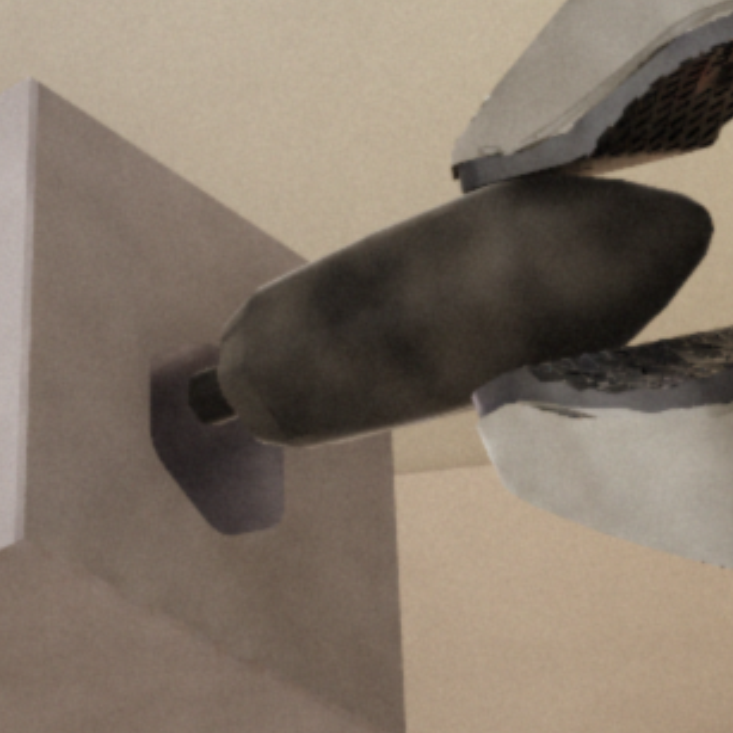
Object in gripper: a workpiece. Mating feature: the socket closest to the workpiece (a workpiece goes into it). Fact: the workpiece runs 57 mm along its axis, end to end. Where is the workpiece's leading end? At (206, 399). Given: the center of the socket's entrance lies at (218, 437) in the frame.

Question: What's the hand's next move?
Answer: Swing the workpiece's tail end 5° up in the image and 5° farther from the camera, pivoting on its leading end. Move the workpiece 4 mm down in the image and 6 mm farther from the camera. Then slide it straight in.

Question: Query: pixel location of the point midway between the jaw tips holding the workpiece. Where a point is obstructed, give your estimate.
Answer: (488, 304)

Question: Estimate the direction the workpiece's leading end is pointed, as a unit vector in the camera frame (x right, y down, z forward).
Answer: [-0.76, 0.29, 0.58]

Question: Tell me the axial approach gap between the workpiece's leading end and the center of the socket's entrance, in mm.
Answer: 5

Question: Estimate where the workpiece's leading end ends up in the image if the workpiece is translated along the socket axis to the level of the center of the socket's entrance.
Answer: (169, 417)

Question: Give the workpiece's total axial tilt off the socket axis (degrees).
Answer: 7
